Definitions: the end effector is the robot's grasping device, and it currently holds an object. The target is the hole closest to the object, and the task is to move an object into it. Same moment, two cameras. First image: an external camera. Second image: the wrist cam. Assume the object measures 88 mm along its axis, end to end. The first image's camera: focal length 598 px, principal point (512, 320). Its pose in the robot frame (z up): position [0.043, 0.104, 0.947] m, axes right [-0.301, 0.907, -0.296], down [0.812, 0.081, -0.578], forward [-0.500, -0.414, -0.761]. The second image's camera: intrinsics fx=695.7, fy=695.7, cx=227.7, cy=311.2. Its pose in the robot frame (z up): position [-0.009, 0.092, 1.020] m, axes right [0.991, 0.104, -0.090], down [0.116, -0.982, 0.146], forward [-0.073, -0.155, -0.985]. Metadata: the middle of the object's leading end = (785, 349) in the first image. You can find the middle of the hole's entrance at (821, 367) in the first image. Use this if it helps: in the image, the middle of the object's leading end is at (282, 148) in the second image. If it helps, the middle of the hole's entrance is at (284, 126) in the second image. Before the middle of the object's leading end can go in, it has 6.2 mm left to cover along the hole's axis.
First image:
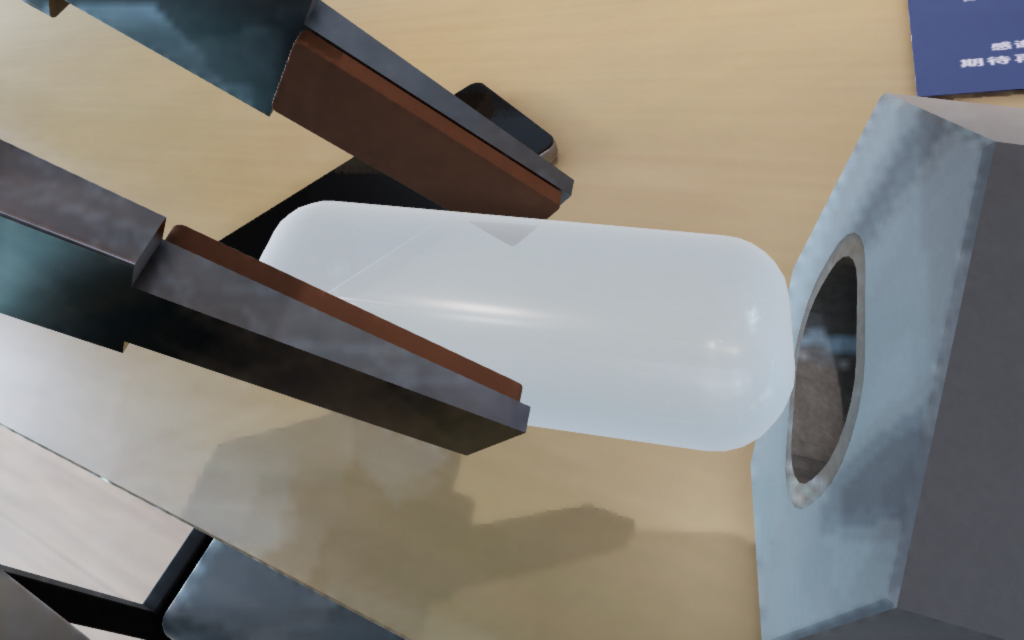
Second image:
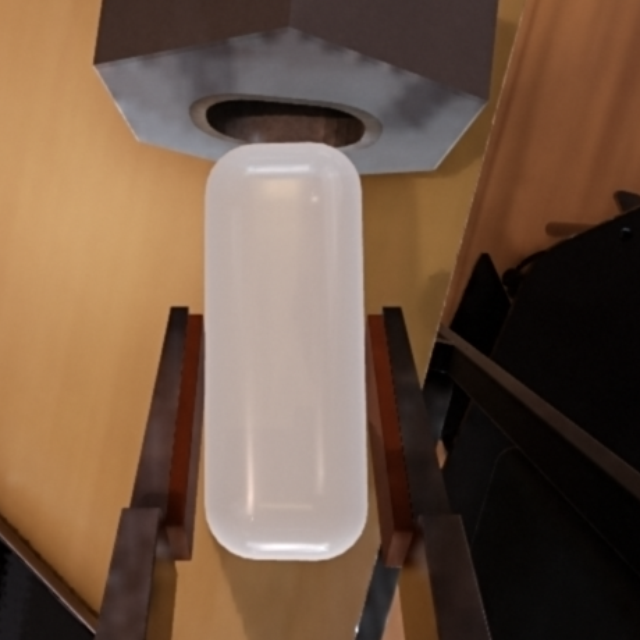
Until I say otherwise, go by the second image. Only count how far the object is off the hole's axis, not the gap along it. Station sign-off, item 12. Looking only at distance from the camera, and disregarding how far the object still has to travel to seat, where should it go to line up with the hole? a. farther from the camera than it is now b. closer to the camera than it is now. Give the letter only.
a
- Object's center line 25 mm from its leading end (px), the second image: (283, 259)
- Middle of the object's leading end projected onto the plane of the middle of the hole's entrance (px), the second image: (285, 121)
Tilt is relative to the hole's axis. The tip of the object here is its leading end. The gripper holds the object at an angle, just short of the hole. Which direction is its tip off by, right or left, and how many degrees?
Left, 7 degrees
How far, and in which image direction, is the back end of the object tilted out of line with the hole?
7° to the right
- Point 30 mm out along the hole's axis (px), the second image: (269, 255)
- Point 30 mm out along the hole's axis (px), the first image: (631, 326)
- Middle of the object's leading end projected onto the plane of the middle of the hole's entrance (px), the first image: (828, 358)
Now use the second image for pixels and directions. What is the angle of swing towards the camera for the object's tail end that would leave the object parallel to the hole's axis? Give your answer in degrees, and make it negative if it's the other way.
-1
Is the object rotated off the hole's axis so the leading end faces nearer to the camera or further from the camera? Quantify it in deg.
1° further
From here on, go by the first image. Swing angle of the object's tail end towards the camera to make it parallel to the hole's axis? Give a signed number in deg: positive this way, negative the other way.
-4
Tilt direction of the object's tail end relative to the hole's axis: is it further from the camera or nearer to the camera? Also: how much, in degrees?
4° nearer
